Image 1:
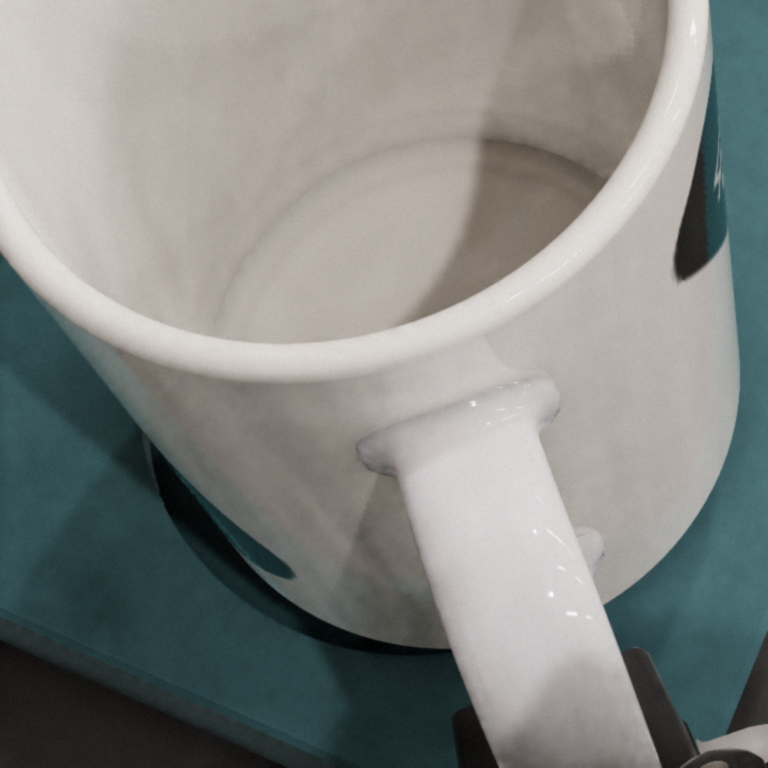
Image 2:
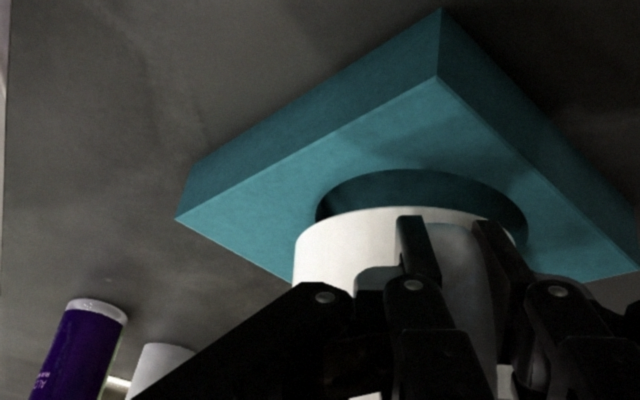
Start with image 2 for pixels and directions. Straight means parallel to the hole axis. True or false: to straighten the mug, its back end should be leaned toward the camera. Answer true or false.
true

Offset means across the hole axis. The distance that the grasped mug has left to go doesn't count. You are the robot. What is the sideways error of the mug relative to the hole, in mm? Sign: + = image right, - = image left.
-5.5 mm

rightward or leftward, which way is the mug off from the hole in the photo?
leftward

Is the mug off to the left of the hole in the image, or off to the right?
It's off to the left.

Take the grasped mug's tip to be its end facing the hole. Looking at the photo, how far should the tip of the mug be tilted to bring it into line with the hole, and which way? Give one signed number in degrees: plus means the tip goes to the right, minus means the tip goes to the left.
6°

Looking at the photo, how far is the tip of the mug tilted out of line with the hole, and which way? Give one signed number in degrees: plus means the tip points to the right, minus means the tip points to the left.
-6°

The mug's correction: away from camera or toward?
Away from the camera.

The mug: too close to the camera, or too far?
Too close

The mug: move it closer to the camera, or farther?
Farther
